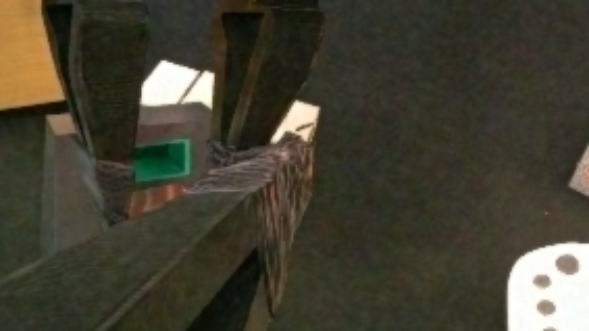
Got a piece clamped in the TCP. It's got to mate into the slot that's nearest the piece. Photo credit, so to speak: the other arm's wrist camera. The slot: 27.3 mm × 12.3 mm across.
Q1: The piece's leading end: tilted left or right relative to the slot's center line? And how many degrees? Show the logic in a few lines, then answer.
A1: Leading end at (145, 202)
10 mm back along its center line: (150, 209)
If it were straight, that would be at (150, 210)
The difference has a component of 0.2 px right
At about 2.96 px/mm, that's 0.2 / 2.96 = 0.1 mm
Its back end leans asin(0.1 / 10) = 1° that way, so its leading end points left
So: Left, 1°
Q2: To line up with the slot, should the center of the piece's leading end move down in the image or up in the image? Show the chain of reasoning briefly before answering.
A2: Leading end at (145, 202), slot at (147, 162)
Gap along the axis ≈ 8.7 mm
Pushed straight in, it lands at (141, 196)
Its miss has a component of 33.3 px down in the image
Scale that way ≈ 2.59 px/mm
Offset = 33.3 / 2.59 = 12.9 mm
So: Up
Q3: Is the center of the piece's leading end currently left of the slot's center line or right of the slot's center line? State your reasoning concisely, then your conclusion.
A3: Leading end at (145, 202), slot at (147, 162)
Gap along the axis ≈ 8.7 mm
Pushed straight in, it lands at (141, 196)
Its miss has a component of 7.1 px left
Scale that way ≈ 2.8 px/mm
Offset = 7.1 / 2.8 = 2.5 mm
So: Left
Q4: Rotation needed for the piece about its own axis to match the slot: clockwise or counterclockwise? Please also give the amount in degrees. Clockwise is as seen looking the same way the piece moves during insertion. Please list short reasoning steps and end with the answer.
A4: Across its leading end, its midline runs from (108, 209) to (180, 195)
Matched to the slot, that would run from (108, 208) to (180, 197)
So it's rolled about 2° counterclockwise
So: Clockwise, 2°
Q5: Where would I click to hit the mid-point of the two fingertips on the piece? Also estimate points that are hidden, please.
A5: (164, 236)
